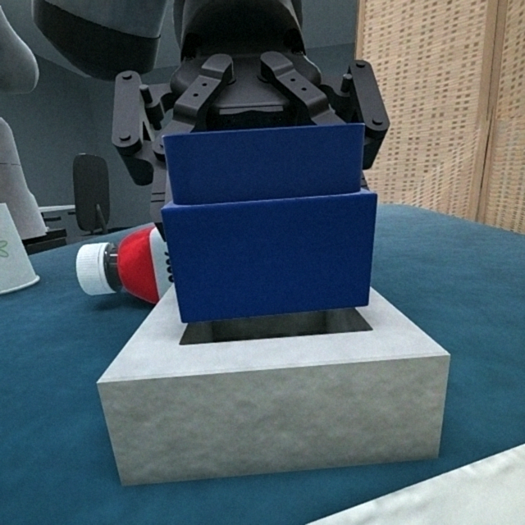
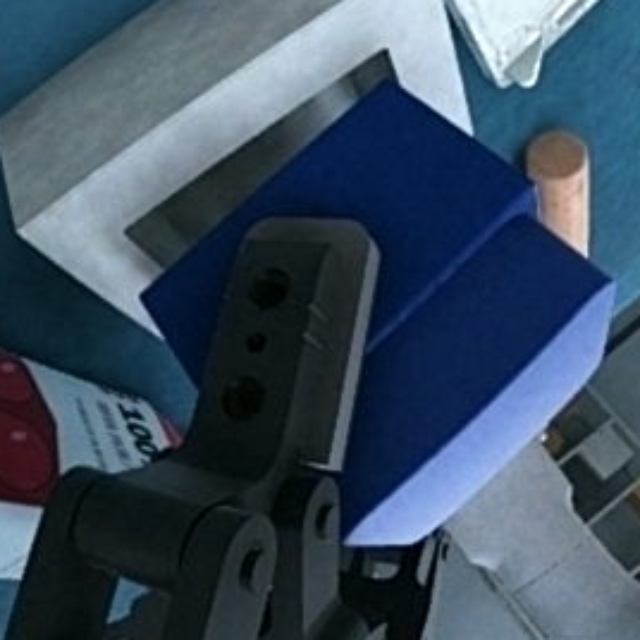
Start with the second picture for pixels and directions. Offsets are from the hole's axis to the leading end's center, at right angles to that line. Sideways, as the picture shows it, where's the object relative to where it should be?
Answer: Too far left
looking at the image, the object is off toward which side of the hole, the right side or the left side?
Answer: the left side
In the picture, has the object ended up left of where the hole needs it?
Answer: Yes
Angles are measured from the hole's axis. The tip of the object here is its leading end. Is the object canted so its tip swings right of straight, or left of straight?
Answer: Left
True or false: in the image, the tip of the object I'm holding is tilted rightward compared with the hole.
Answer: False
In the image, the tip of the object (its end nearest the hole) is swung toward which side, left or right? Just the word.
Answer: left
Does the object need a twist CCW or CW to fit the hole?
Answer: It needs a 2° twist CW.
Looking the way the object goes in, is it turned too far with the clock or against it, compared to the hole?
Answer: Against it
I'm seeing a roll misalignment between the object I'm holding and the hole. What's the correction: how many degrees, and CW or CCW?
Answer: 2° CW
